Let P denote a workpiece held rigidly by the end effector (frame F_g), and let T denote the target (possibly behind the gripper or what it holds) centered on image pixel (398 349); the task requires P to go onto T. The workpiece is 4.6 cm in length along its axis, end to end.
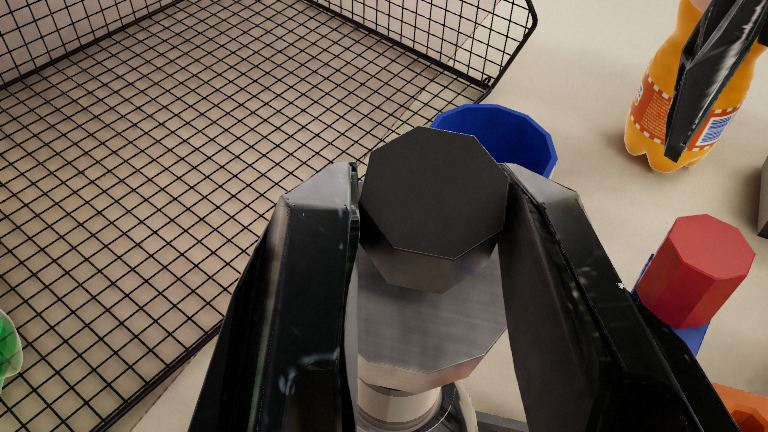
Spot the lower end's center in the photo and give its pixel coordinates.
(409, 295)
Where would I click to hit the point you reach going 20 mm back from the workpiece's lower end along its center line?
(418, 259)
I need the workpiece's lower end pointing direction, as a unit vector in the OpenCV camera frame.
[-0.04, 0.43, 0.90]
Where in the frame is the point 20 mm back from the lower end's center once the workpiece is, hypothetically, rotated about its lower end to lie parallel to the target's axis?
(418, 234)
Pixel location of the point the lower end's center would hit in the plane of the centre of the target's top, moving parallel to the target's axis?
(399, 370)
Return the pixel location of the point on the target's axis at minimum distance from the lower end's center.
(408, 273)
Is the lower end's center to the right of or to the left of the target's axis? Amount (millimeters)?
right, 0.9 mm
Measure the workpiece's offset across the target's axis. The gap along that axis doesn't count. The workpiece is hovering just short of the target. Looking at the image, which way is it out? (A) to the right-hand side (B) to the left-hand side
A
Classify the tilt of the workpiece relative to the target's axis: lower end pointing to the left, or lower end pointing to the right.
left
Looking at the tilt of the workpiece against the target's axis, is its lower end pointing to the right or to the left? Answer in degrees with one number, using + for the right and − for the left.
-2
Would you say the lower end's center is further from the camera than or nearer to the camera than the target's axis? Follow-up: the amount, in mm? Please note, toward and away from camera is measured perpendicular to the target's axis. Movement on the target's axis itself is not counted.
nearer, 5.4 mm
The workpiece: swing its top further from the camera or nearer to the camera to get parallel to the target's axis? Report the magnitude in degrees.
further, 15 deg
